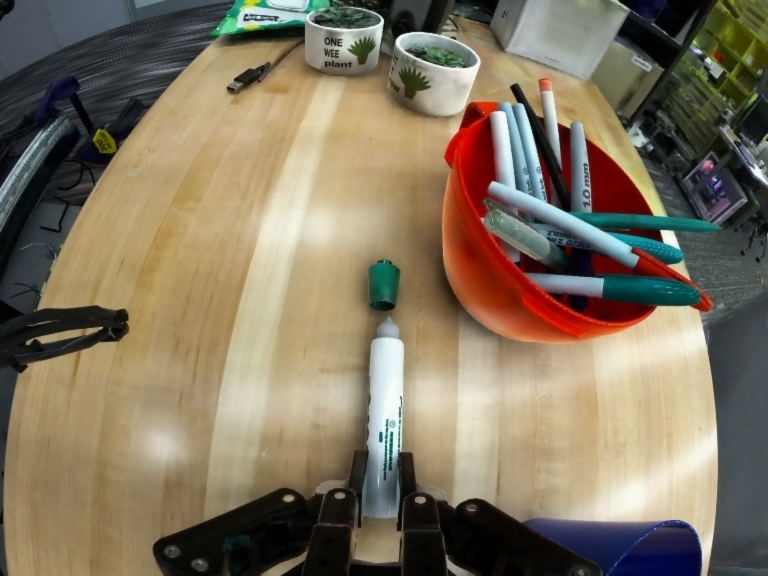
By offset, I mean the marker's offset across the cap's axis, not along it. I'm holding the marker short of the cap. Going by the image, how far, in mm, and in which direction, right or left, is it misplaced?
4 mm, right
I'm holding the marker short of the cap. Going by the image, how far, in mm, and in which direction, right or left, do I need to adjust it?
4 mm, left
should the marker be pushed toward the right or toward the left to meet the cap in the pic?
toward the left
